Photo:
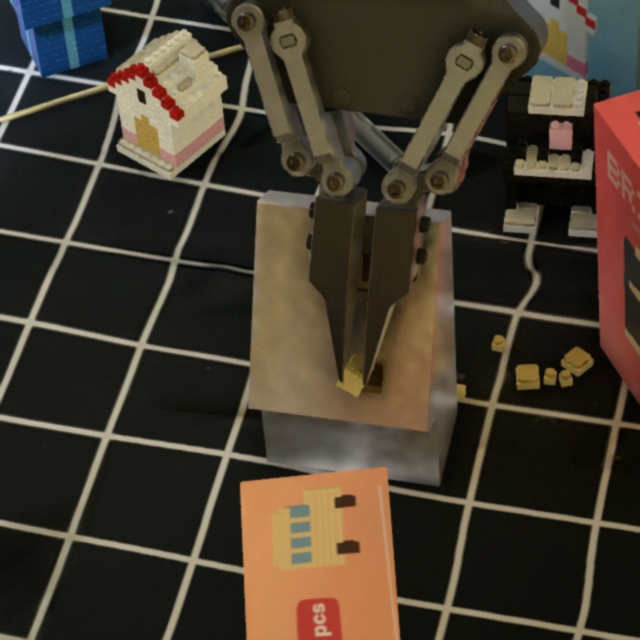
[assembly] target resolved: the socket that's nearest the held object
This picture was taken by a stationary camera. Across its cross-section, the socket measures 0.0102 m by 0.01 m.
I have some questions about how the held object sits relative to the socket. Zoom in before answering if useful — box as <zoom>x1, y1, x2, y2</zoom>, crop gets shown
<zoom>290, 300, 400, 410</zoom>
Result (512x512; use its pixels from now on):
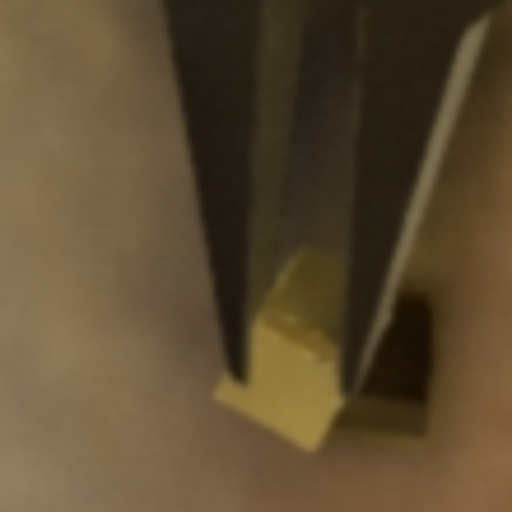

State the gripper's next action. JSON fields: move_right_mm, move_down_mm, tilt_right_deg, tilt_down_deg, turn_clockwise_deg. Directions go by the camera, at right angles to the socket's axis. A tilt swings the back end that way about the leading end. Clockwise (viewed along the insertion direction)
{"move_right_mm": 1.8, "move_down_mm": 3.7, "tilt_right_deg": 0, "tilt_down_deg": -5, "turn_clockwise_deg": -24}

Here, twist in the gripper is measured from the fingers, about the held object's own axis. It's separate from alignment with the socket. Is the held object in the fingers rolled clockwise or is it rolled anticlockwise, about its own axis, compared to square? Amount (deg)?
22° clockwise

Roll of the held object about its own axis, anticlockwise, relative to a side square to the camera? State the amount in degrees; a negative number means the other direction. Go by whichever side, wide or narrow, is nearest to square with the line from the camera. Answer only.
1

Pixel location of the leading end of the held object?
(328,311)

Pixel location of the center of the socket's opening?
(358,358)

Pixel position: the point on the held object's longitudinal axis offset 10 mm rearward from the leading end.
(293,369)

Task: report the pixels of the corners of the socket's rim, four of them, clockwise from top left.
(290,278), (435,296), (426,439), (282,420)

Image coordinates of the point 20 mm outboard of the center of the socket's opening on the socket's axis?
(291,453)

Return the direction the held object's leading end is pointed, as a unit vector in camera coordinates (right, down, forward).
[0.24, -0.37, 0.90]

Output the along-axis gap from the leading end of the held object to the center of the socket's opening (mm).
1
